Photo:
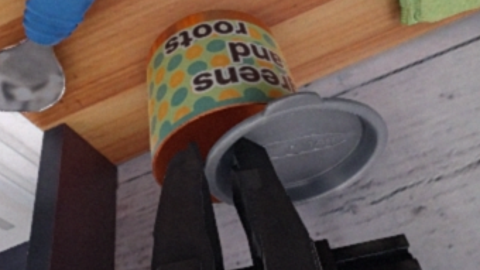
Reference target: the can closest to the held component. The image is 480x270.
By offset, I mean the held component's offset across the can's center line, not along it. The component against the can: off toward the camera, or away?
toward the camera
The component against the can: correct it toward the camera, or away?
away
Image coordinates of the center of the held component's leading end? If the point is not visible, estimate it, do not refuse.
[292, 146]
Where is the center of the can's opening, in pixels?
[236, 158]
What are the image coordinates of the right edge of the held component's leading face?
[364, 126]
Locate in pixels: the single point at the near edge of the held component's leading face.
[283, 101]
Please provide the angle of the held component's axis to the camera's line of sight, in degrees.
60
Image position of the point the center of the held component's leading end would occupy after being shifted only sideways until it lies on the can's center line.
[239, 172]
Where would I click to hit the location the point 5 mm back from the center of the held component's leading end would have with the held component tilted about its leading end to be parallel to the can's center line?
[296, 158]
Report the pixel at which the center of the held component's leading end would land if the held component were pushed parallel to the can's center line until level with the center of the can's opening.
[287, 133]
